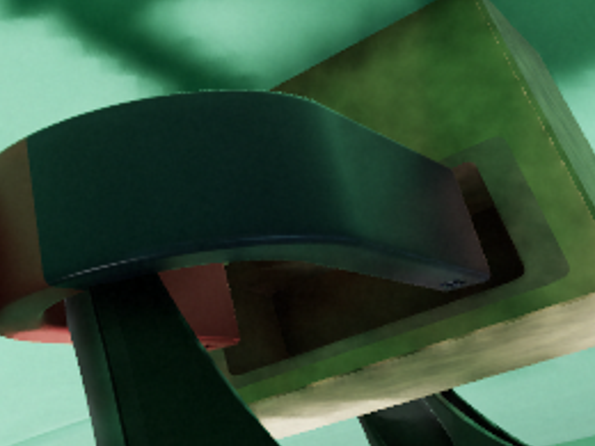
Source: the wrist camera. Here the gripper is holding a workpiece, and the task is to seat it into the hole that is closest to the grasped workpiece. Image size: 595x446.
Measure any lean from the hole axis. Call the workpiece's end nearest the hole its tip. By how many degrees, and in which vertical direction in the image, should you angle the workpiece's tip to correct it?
4° down
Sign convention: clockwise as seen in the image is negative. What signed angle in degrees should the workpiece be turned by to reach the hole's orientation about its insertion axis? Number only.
5
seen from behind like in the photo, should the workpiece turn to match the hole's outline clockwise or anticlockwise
anticlockwise
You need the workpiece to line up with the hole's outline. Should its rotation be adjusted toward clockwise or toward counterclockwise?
It should be adjusted toward counterclockwise.
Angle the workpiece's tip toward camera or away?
toward
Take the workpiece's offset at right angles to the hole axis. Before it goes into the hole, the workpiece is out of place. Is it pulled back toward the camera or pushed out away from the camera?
Pushed out
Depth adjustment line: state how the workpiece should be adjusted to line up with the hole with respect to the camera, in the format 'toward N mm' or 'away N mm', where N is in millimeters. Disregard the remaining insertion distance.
toward 3.4 mm
